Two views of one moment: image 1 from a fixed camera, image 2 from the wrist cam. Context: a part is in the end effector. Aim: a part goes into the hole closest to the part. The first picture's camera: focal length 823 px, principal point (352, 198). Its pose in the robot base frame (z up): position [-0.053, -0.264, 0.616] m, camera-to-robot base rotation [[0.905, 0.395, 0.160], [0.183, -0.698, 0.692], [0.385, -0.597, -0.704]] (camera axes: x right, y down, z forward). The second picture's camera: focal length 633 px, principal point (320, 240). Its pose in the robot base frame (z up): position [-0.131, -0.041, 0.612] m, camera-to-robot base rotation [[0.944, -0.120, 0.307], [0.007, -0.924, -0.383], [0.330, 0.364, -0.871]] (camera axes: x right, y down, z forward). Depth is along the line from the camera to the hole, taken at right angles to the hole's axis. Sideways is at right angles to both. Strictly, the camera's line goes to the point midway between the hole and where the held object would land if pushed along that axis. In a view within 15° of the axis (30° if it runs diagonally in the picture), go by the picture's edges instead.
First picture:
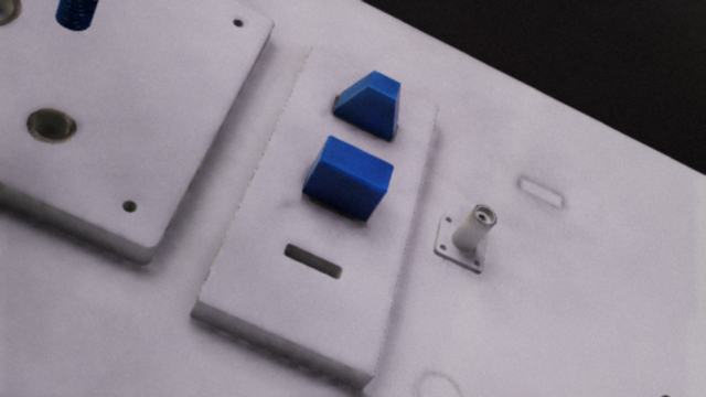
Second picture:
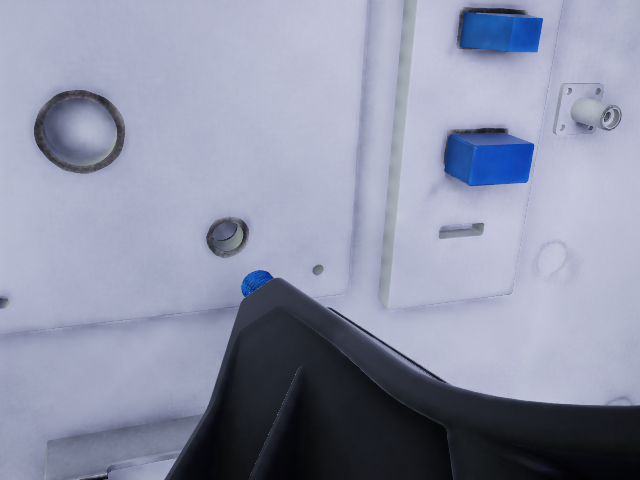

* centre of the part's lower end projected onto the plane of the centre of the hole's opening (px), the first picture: (53, 121)

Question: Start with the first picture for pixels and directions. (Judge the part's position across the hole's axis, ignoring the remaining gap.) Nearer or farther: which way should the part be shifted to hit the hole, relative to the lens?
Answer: Nearer

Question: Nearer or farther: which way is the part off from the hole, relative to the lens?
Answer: Farther

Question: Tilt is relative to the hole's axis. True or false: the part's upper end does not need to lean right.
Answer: true

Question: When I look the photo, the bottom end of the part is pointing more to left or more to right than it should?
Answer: left
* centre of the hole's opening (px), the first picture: (51, 125)
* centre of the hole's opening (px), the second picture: (228, 237)
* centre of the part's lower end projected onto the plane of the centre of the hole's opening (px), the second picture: (226, 231)
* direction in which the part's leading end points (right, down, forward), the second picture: [-0.40, -0.30, 0.87]
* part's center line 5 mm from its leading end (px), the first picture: (78, 4)
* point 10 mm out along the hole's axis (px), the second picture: (235, 250)
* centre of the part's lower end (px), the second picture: (257, 284)
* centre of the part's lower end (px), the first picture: (73, 19)
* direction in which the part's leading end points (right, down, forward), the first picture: [-0.46, 0.60, 0.65]
